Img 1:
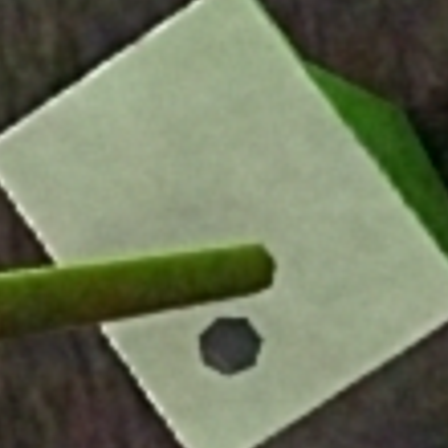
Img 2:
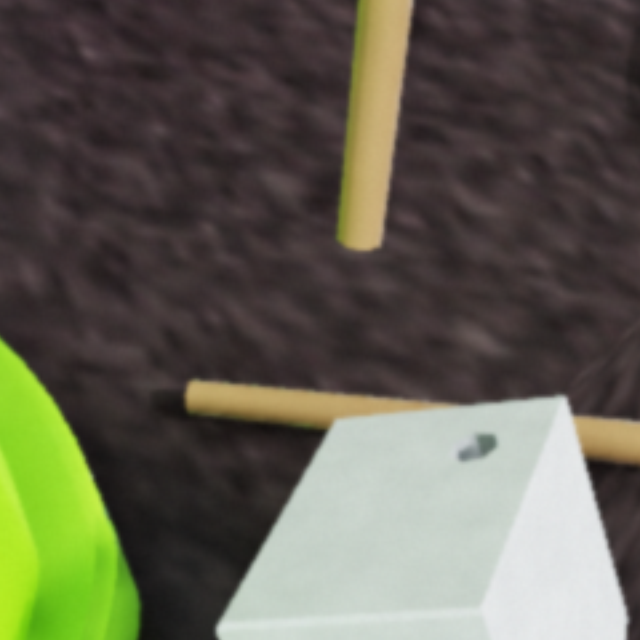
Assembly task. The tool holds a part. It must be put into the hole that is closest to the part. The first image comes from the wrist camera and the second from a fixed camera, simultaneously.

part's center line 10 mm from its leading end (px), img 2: [369, 149]
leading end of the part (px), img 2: [359, 240]
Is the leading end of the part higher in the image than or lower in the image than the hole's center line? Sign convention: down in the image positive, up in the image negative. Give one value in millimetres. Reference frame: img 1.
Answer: -0.8
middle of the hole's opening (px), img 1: [229, 345]
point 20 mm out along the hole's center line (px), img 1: [180, 297]
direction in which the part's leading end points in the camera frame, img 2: [-0.15, 0.82, 0.56]
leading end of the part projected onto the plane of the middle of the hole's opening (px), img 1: [308, 328]
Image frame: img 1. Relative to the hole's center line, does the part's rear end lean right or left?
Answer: left
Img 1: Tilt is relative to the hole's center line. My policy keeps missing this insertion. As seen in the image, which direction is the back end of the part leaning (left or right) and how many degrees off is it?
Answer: Left, 18 degrees
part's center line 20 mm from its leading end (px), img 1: [130, 287]
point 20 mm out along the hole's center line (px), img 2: [421, 282]
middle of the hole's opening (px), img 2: [473, 447]
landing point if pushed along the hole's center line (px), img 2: [425, 438]
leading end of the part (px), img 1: [251, 268]
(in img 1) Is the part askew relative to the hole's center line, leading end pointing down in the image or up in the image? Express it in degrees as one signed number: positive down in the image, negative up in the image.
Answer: -14
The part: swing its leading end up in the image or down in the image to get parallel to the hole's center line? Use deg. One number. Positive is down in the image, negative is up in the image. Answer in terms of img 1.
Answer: 14
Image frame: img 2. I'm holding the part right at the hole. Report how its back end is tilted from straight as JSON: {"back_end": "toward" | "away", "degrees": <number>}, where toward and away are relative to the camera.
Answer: {"back_end": "toward", "degrees": 6}
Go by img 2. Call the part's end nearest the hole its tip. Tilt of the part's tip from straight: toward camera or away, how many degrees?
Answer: Away, 6°
